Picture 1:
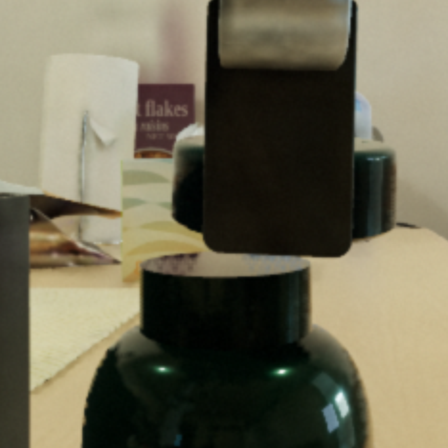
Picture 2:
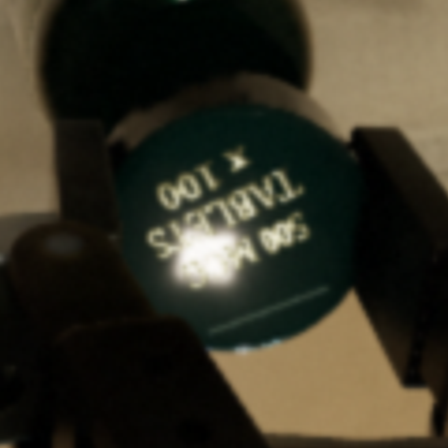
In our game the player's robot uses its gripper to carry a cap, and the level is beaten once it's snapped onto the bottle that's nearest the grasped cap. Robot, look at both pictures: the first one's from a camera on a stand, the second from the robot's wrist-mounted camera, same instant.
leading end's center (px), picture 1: (281, 218)
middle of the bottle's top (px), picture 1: (224, 262)
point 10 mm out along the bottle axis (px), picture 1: (223, 206)
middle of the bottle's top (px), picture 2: (207, 113)
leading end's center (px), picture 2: (223, 194)
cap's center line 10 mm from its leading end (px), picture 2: (231, 224)
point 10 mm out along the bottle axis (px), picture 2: (223, 136)
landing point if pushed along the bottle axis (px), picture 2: (211, 174)
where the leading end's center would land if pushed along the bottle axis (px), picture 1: (282, 261)
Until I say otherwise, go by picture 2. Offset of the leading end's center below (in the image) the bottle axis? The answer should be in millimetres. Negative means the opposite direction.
10.4
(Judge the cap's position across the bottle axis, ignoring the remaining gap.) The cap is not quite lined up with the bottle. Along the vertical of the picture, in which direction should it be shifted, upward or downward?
Upward
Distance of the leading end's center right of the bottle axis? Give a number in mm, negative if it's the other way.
1.0
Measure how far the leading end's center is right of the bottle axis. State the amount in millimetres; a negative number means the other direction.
1.0
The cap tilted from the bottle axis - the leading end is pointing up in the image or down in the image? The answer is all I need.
up
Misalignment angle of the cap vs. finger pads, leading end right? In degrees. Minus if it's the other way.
2
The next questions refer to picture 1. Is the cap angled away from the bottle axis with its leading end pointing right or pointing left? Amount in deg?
left, 2 deg
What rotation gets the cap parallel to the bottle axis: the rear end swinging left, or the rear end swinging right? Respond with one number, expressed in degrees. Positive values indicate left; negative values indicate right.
2
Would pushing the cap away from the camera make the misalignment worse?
Yes
